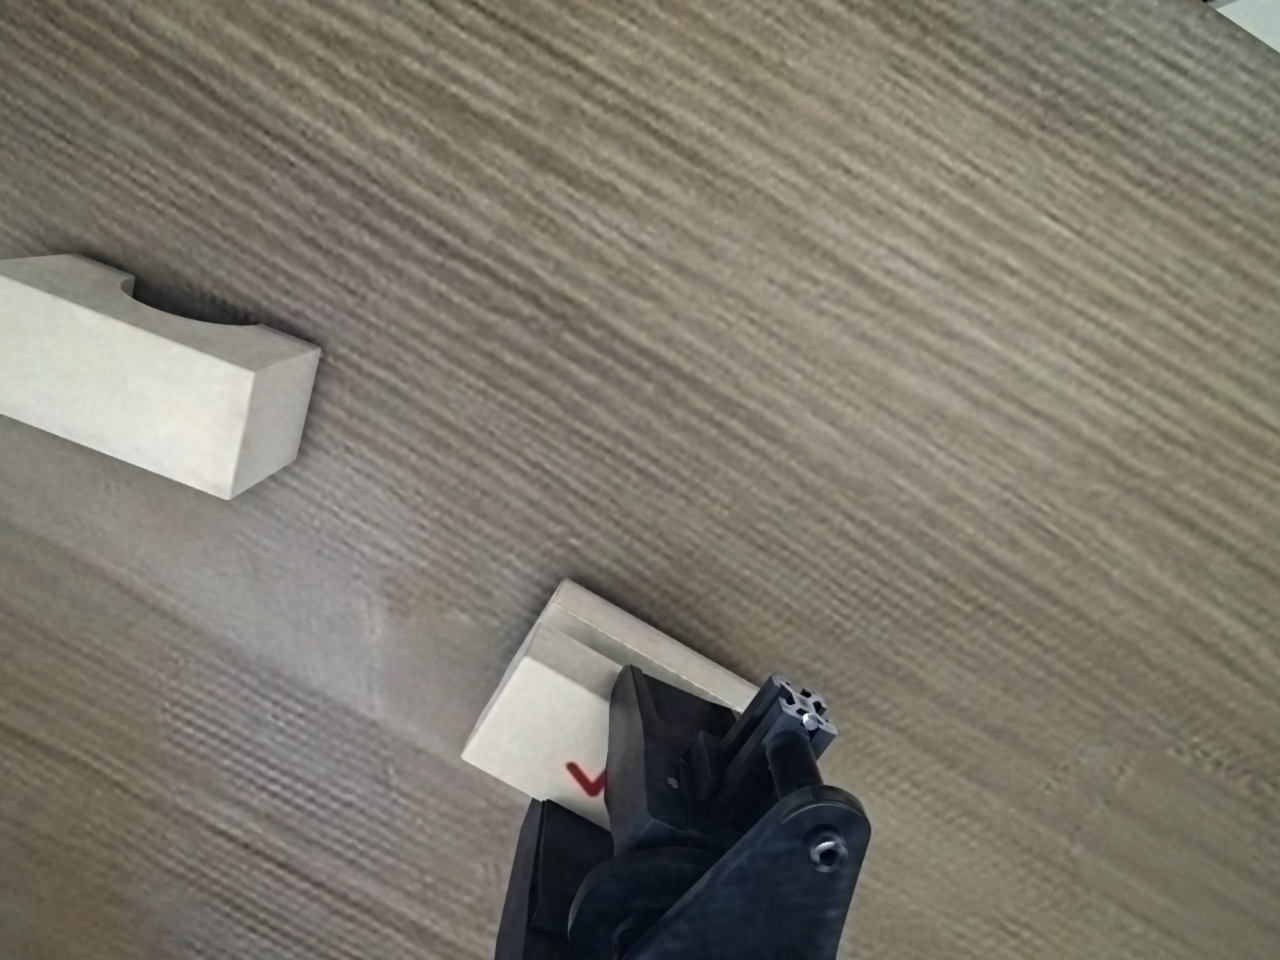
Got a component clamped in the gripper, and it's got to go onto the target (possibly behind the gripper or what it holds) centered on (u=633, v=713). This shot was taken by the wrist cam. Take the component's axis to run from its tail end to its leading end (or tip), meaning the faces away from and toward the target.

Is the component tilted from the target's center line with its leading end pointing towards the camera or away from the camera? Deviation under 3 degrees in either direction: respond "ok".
ok
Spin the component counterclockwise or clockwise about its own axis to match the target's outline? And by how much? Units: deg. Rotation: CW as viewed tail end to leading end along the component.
0 degrees
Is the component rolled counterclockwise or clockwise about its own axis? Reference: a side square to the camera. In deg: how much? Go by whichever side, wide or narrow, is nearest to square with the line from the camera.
clockwise, 20 degrees
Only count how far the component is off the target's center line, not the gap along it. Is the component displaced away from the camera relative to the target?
No
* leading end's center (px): (628, 735)
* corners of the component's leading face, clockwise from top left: (539, 618), (781, 754), (709, 844), (479, 716)
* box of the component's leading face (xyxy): [479, 618, 781, 844]
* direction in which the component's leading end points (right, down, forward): [0.11, -0.33, 0.94]
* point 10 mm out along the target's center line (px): (627, 739)
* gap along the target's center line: 12.7 mm
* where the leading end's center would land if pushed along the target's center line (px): (635, 703)
